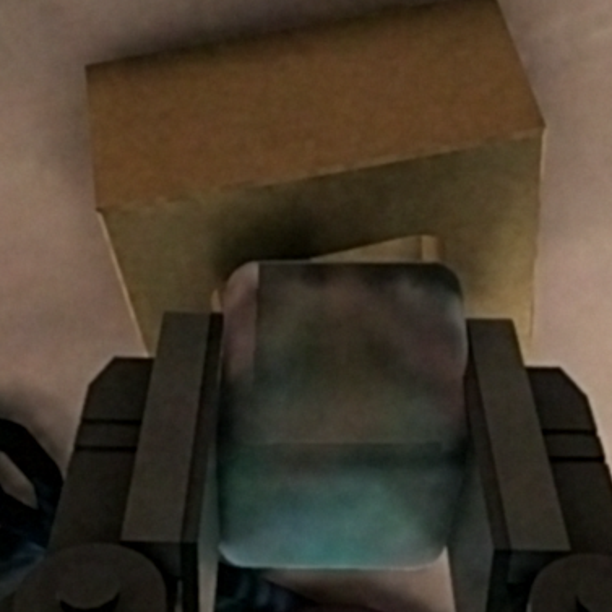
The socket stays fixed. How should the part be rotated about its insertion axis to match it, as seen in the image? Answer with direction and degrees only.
counterclockwise 8 degrees

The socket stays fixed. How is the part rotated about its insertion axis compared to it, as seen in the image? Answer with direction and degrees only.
clockwise 8 degrees

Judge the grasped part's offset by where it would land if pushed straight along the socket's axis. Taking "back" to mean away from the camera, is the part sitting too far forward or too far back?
too far forward

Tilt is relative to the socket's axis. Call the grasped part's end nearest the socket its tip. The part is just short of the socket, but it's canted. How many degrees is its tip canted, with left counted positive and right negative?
-10°

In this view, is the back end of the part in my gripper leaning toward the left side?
Yes

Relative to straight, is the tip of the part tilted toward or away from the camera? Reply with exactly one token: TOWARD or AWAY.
AWAY

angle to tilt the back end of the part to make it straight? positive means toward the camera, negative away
-2°

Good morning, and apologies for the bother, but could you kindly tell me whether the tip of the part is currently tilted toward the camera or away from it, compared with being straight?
Away
